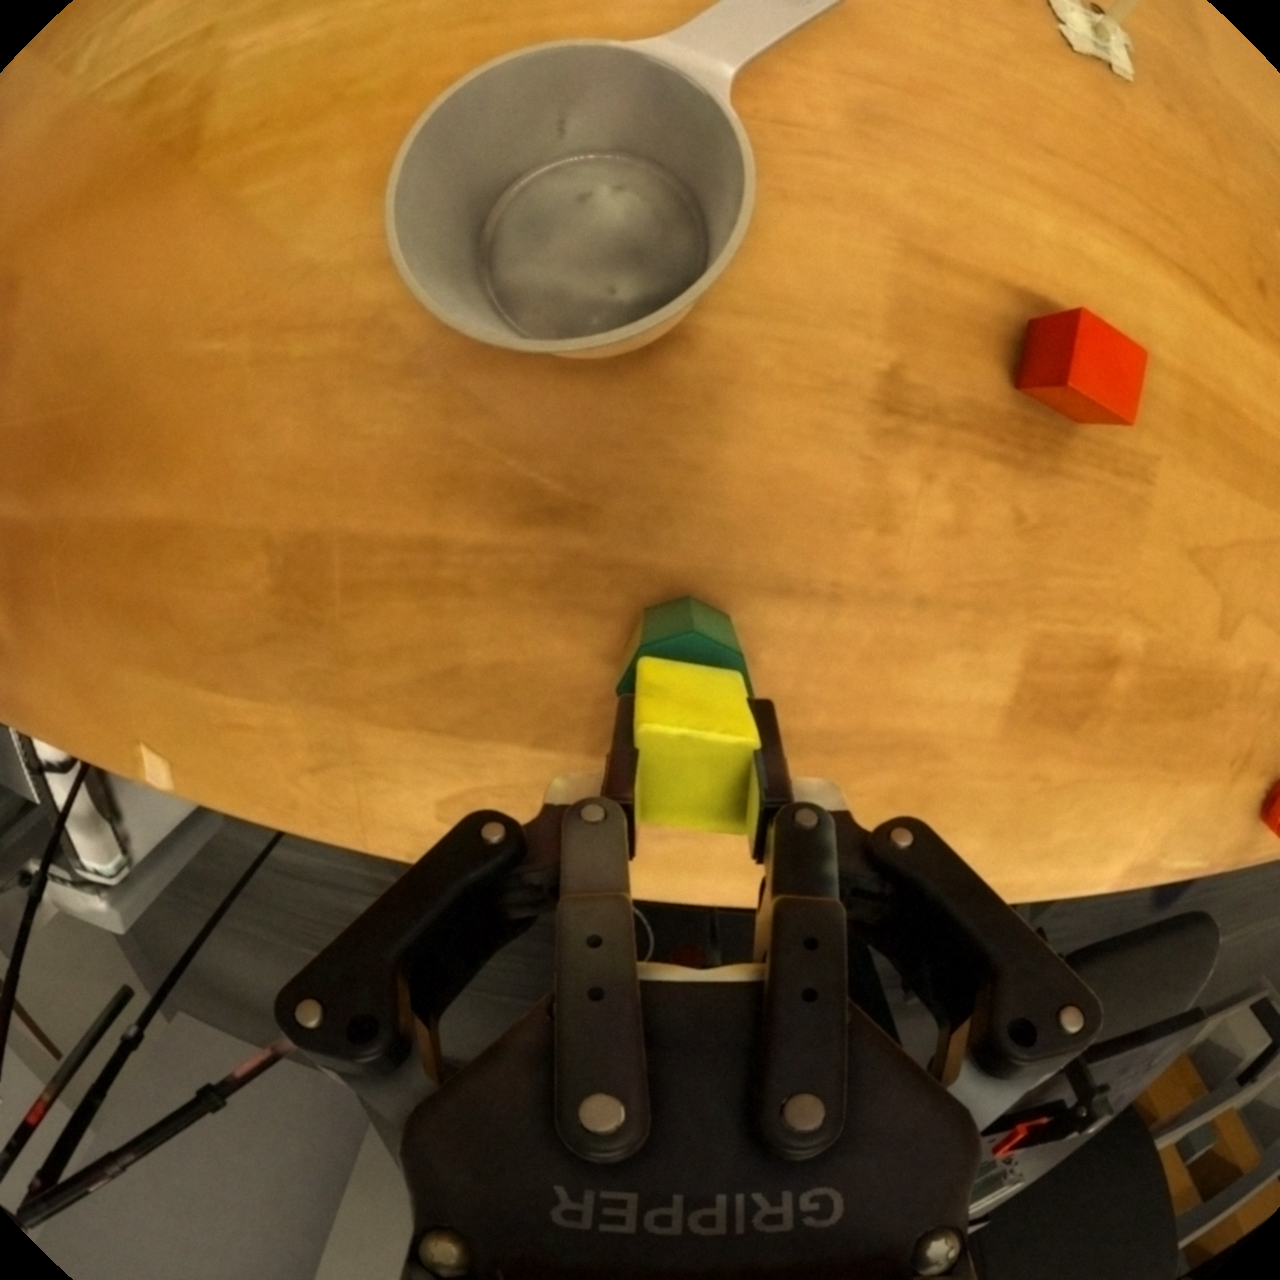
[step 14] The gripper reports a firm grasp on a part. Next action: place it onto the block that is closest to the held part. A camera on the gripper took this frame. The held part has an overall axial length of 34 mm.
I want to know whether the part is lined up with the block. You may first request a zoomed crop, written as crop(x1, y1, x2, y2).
crop(540, 560, 800, 820)
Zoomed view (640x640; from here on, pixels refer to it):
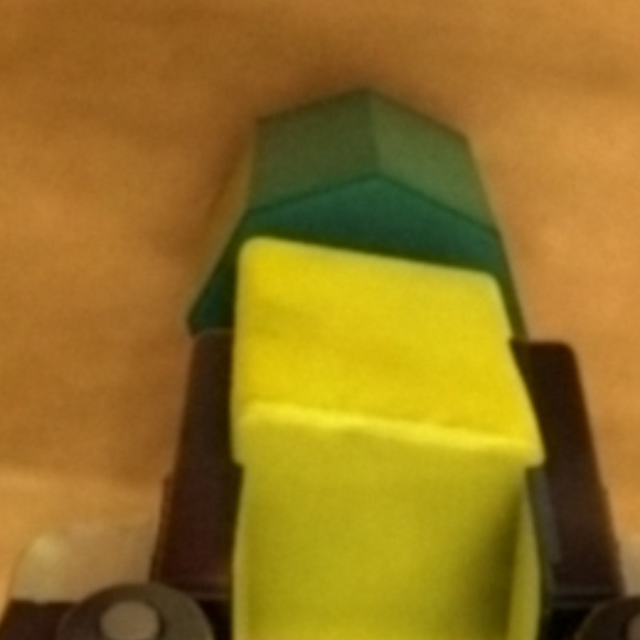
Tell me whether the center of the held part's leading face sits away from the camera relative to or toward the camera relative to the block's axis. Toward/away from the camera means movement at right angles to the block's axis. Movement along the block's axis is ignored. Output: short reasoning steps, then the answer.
Leading end at [367, 367], block at [360, 339]
Gap along the axis ≈ 3.4 mm
Pushed straight on, it lands at [366, 354]
Its miss has a component of 15.1 px away from the camera
Scale that way ≈ 7.89 px/mm
Offset = 15.1 / 7.89 = 1.9 mm
So: away
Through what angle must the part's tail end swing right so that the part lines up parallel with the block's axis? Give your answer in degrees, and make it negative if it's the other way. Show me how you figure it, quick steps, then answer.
Leading end at [367, 367]
30 mm back along its center line: [381, 529]
If it were straight, that would be at [377, 506]
The difference has a component of 2.2 px right
At about 10.59 px/mm, that's 2.2 / 10.59 = 0.2 mm
Its tail end leans asin(0.2 / 30) = 0° that way
So: 0
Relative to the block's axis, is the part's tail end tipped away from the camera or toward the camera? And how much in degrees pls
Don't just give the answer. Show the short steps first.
Leading end at [367, 367]
30 mm back along its center line: [381, 529]
If it were straight, that would be at [377, 506]
The difference has a component of 23.8 px away from the camera
At about 8.9 px/mm, that's 23.8 / 8.9 = 2.7 mm
Its tail end leans asin(2.7 / 30) = 5° that way, so its leading end points toward the camera
So: away, 5 deg
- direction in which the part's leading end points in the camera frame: [0.03, -0.41, 0.91]
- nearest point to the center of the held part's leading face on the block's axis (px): [361, 352]
